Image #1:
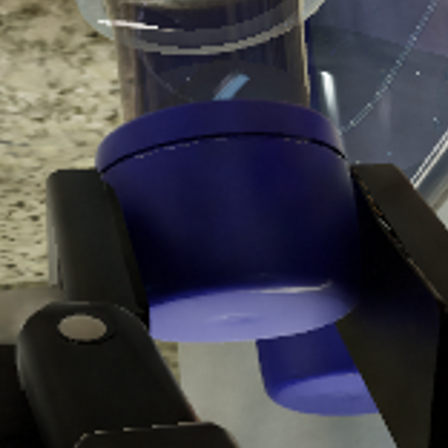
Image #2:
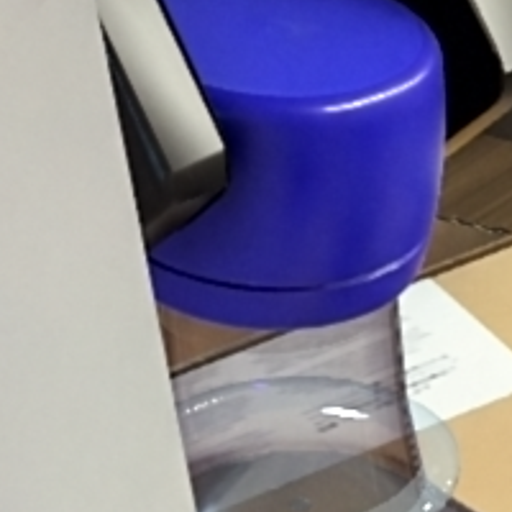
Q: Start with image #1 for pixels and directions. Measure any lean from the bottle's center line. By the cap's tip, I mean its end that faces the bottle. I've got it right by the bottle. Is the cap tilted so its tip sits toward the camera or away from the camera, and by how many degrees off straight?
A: Tip toward the camera, 8°
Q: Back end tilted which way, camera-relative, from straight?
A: Away from the camera.
